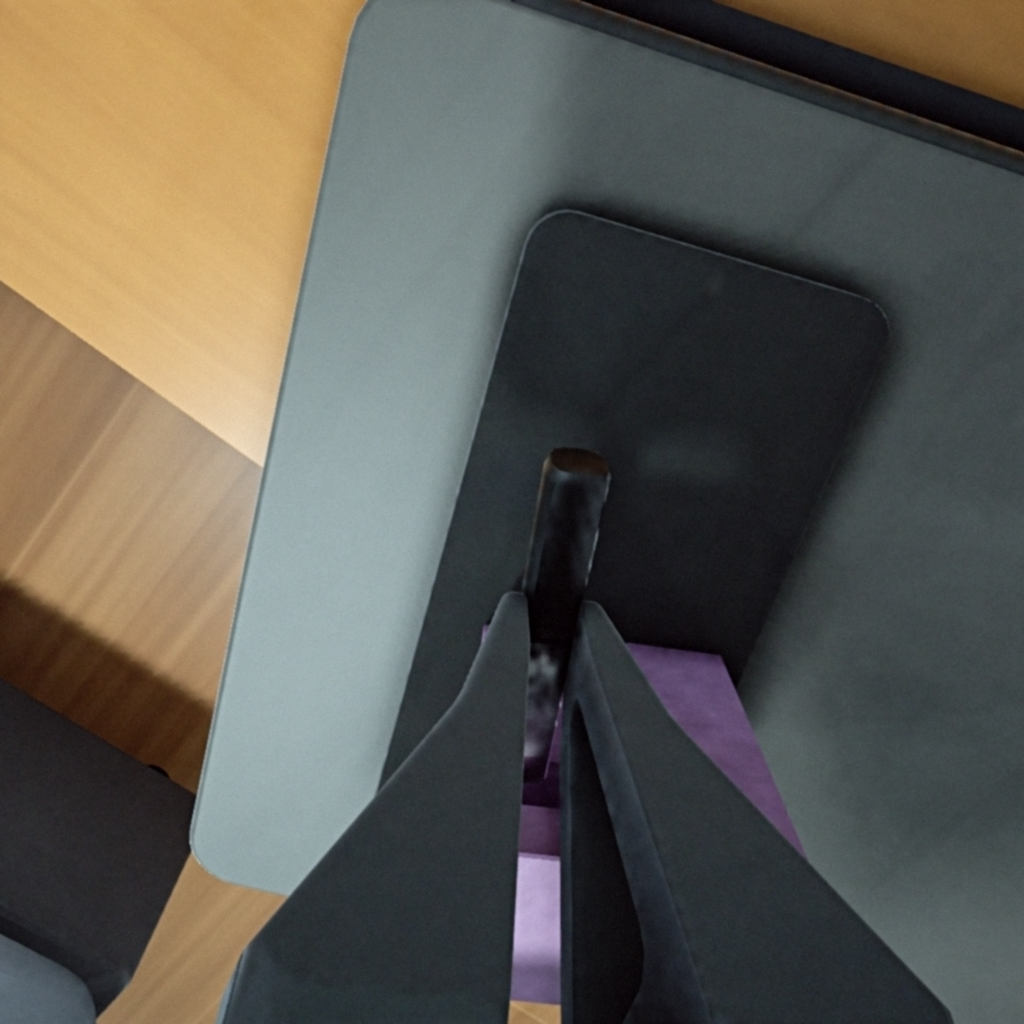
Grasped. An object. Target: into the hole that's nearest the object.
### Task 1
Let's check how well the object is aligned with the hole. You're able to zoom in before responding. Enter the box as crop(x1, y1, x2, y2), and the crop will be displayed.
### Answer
crop(350, 600, 600, 850)
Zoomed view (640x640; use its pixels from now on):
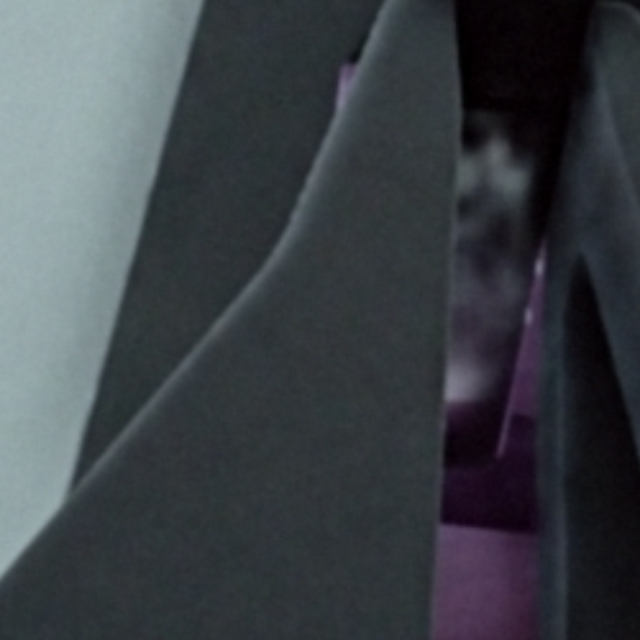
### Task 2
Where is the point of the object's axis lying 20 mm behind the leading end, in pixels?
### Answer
(477, 207)
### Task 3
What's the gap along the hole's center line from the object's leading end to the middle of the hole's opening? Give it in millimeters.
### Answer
1.2 mm
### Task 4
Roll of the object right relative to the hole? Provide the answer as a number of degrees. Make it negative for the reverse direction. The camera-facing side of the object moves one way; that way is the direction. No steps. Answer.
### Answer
6
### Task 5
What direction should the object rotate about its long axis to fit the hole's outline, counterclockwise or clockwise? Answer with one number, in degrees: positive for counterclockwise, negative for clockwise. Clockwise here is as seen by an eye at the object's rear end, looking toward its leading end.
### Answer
-6
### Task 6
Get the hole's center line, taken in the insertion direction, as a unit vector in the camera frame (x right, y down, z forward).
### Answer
[-0.14, 0.92, 0.38]
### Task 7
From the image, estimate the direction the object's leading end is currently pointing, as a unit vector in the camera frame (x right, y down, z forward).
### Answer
[-0.13, 0.85, 0.51]
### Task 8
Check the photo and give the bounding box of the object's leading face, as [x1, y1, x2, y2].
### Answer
[370, 376, 498, 479]
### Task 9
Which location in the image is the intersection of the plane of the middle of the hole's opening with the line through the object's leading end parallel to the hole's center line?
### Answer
(431, 441)
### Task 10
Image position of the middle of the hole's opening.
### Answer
(481, 466)
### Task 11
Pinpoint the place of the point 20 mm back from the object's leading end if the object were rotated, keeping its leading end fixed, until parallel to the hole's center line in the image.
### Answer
(480, 178)
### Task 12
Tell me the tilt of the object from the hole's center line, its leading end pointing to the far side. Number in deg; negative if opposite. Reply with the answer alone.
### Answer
9
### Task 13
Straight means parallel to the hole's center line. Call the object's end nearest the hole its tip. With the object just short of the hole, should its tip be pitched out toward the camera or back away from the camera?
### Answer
Out toward the camera
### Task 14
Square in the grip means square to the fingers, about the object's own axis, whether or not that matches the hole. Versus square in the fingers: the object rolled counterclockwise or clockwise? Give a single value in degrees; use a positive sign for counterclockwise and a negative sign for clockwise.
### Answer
6
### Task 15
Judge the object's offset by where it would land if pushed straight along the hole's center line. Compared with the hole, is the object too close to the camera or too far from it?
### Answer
Too far
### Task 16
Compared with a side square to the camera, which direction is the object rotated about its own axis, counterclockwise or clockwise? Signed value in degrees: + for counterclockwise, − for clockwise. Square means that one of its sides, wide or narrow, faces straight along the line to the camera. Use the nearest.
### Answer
14
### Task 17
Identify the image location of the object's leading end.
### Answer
(434, 426)
